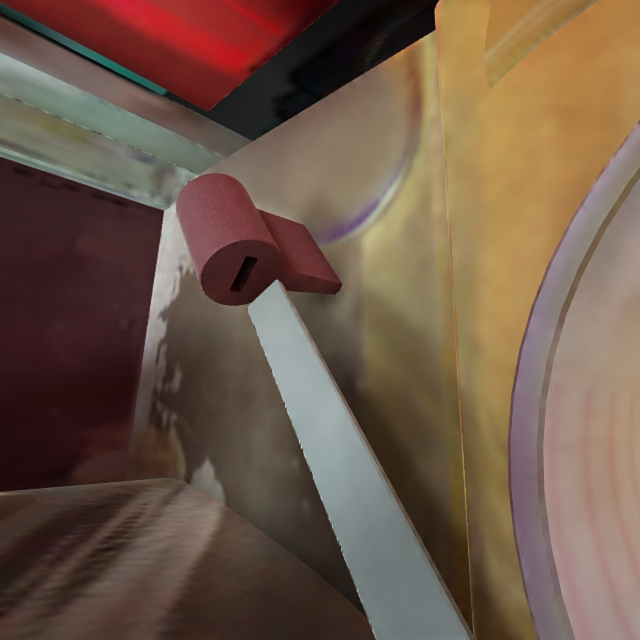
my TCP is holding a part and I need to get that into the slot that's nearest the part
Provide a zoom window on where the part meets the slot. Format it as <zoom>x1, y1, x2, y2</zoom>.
<zoom>190, 180, 430, 420</zoom>
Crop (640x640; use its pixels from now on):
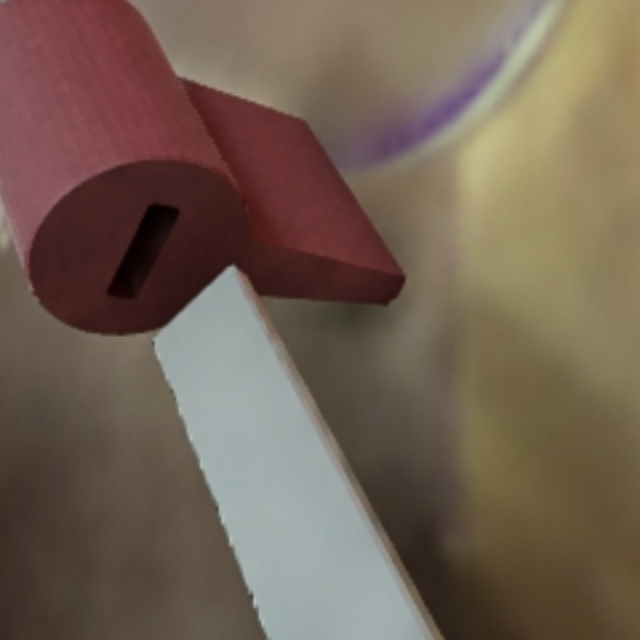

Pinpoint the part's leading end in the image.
(198, 307)

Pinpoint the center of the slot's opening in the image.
(142, 252)

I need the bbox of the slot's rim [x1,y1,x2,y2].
[104, 202, 182, 299]

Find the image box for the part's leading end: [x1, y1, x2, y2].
[149, 261, 247, 352]

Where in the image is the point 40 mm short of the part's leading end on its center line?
(327, 589)

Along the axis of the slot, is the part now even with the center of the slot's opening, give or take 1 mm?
No

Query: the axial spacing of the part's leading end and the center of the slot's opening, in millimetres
10.6 mm

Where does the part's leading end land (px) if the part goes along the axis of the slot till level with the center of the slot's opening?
(167, 241)

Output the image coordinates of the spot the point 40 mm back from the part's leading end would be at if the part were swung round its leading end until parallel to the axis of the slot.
(351, 638)

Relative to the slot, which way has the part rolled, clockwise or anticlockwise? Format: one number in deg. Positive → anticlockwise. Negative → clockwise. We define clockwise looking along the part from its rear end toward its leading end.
-24

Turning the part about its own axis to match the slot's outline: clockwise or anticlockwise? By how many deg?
Anticlockwise, 24°

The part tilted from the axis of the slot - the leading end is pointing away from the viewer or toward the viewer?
Away

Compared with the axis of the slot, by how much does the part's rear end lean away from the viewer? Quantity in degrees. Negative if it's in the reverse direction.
-11
